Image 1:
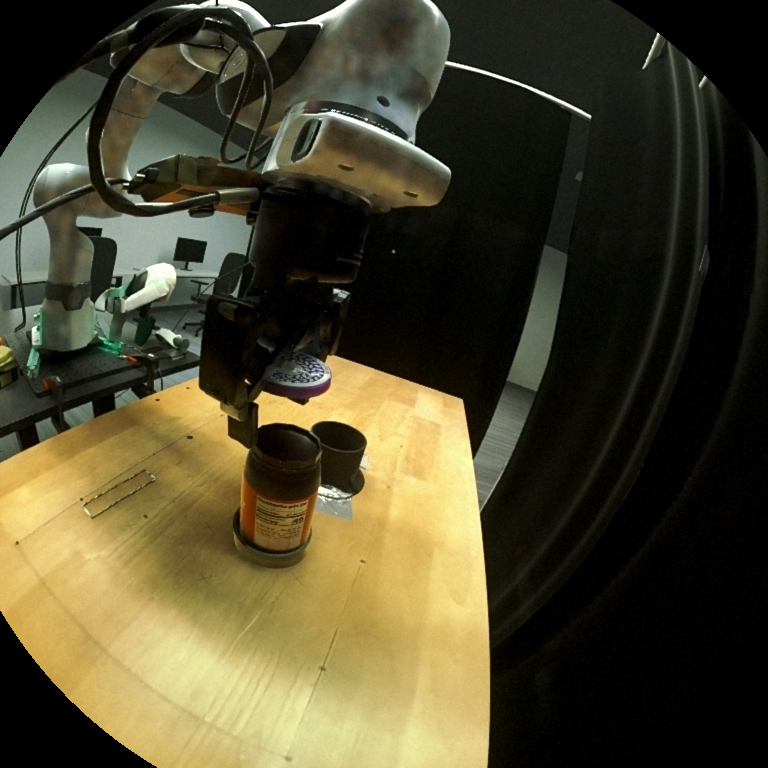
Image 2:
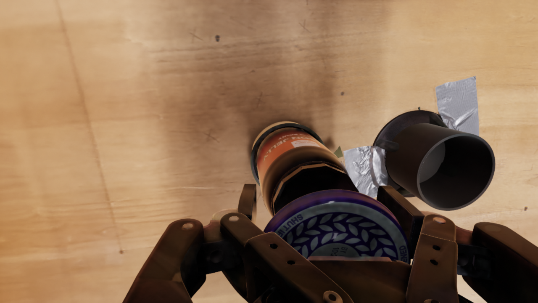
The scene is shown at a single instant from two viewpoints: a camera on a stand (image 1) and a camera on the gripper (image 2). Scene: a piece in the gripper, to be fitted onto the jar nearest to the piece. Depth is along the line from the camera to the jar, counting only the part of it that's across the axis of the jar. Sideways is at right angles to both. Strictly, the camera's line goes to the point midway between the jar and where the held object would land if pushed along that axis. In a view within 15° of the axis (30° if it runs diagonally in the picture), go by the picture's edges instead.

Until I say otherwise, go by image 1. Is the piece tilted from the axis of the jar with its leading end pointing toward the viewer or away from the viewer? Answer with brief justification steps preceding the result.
If it were straight, the piece would be seen about 70° from end-on
It's seen about 64° from end-on
Its back end leans 70 - 64 = 6° toward the viewer, so its leading end points away from the viewer
=> Away
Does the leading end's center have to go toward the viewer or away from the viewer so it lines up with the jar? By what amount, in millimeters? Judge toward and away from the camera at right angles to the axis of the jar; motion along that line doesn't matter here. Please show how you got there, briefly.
Image 1: leading end at (286, 374), jar at (287, 440)
Image 2: leading end at (330, 256), jar at (317, 208)
Let g be the gap along the axis, d the offset away from image 1's camera, and s the offset to the right in image 1
s ≈ -9.8 mm
In image 1 it looks 46.9 mm out along the axis: 0.85 g + 0.53 d + 0.01 s = 46.9
In image 2 it looks -6.2 mm across the axis (right is positive): 1.0 d - 0.06 s = -6.2
Solving: g = 59.5 mm, d = -6.8 mm
=> 6.8 mm away
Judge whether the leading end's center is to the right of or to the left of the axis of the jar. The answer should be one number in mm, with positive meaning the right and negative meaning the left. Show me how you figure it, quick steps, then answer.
Leading end at (286, 374), jar at (287, 440)
Gap along the axis ≈ 59.8 mm
Pushed straight on, it lands at (275, 442)
Its miss has a component of 11.7 px to the left
Scale that way ≈ 1.2 px/mm
Offset = 11.7 / 1.2 = 9.8 mm
=> -9.8
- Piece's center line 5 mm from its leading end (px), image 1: (287, 368)
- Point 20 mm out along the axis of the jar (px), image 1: (291, 420)
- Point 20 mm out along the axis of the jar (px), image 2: (326, 223)
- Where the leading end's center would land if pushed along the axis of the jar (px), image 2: (302, 201)
